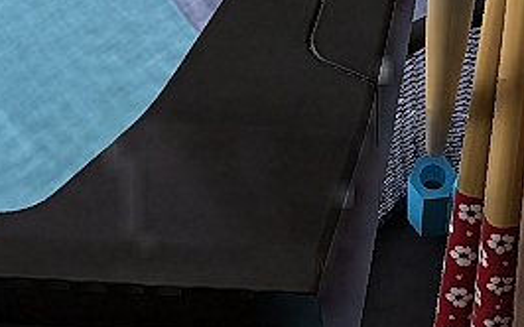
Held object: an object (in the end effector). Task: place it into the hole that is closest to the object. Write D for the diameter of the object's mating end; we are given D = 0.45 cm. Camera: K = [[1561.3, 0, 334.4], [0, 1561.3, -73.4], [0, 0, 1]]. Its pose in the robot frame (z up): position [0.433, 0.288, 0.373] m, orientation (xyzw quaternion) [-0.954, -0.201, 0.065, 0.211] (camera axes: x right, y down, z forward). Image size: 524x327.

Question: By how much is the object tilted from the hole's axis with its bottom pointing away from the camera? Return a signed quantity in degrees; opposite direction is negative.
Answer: 4

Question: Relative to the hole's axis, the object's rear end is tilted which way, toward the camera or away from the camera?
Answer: toward

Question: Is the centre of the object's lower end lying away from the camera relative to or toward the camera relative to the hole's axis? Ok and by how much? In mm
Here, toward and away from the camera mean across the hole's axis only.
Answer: 0.5 mm away

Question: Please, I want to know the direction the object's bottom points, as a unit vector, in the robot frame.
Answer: [-0.03, 0.06, -1.00]

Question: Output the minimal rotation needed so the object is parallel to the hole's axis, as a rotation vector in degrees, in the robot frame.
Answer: [-3, -2, 0]

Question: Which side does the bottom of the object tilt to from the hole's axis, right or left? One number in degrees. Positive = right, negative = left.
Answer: -1

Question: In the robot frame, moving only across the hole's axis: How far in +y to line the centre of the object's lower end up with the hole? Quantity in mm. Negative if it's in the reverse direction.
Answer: -0.5

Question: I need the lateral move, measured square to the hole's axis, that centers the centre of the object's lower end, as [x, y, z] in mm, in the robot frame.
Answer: [0.1, -0.5, 0.0]
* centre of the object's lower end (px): (434, 150)
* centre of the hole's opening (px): (433, 177)
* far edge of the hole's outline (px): (433, 164)
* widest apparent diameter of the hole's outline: 27 px
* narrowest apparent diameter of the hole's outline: 26 px
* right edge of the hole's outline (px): (446, 178)
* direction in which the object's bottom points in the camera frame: [0.03, 0.37, 0.93]
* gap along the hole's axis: 18.1 mm
